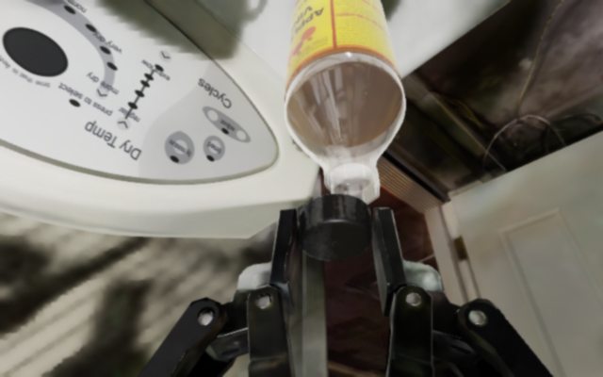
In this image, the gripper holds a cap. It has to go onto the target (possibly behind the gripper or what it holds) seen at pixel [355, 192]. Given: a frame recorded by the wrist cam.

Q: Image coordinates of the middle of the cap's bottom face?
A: (334, 216)
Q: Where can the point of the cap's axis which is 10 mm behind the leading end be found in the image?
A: (335, 236)
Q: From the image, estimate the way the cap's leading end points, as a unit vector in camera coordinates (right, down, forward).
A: [0.01, -0.75, 0.66]
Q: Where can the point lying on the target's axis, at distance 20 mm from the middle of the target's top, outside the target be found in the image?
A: (359, 226)
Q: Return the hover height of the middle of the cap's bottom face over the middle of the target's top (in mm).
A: 23 mm
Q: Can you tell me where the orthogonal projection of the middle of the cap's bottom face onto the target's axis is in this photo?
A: (359, 233)
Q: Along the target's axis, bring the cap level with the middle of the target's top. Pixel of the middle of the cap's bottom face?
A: (331, 175)
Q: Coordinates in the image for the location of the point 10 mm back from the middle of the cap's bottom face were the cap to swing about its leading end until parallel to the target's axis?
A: (335, 236)
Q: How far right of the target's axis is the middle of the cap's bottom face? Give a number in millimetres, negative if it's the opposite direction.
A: -10
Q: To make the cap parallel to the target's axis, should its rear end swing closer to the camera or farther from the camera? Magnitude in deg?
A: 0 degrees
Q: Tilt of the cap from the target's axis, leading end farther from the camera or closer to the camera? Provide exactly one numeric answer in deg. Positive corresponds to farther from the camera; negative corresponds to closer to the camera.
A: 0
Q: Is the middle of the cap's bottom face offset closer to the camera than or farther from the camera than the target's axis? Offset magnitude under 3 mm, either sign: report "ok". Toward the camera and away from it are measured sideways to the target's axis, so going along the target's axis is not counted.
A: Closer
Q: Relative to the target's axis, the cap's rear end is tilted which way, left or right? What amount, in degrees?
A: Left, 1 degree
